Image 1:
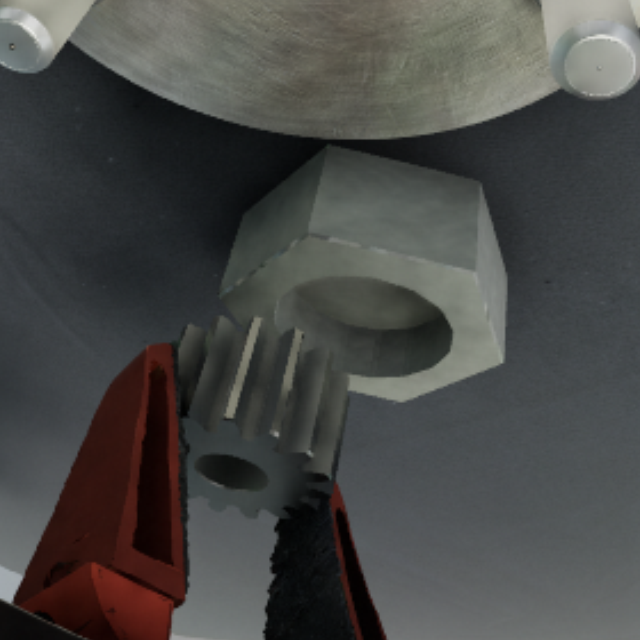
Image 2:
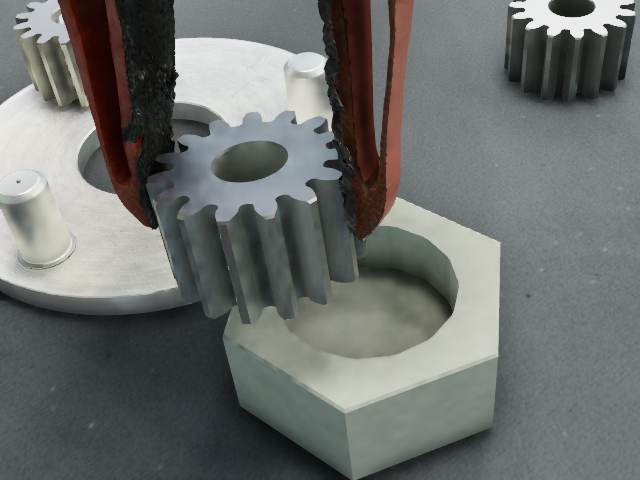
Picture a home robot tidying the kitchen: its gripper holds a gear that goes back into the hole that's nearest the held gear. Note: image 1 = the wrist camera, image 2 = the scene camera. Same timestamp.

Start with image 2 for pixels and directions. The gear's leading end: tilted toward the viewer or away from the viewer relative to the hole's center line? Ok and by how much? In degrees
toward, 7°
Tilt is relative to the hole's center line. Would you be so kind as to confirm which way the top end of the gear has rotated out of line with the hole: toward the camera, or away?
Away
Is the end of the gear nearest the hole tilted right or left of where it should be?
right
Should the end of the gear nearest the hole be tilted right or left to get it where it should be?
left
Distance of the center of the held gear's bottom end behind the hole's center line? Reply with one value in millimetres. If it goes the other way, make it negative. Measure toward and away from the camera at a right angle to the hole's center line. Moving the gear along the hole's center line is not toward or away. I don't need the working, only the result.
-6
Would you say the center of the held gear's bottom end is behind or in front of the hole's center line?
in front
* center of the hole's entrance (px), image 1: (362, 331)
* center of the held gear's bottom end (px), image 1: (258, 376)
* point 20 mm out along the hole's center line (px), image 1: (349, 405)
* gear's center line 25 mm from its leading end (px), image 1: (231, 472)
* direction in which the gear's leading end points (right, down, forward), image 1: [0.23, -0.70, 0.67]
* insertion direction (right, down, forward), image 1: [0.24, -0.78, 0.58]
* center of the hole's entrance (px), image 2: (366, 286)
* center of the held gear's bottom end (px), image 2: (270, 259)
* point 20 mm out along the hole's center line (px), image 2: (361, 224)
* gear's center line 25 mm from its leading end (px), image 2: (249, 162)
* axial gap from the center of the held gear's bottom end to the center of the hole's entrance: 18 mm
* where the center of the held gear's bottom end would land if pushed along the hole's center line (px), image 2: (280, 315)
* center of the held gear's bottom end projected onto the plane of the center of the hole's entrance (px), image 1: (275, 310)
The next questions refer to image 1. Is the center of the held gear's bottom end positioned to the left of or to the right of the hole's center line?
left
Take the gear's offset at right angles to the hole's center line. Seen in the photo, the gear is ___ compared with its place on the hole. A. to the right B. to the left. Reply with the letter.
B
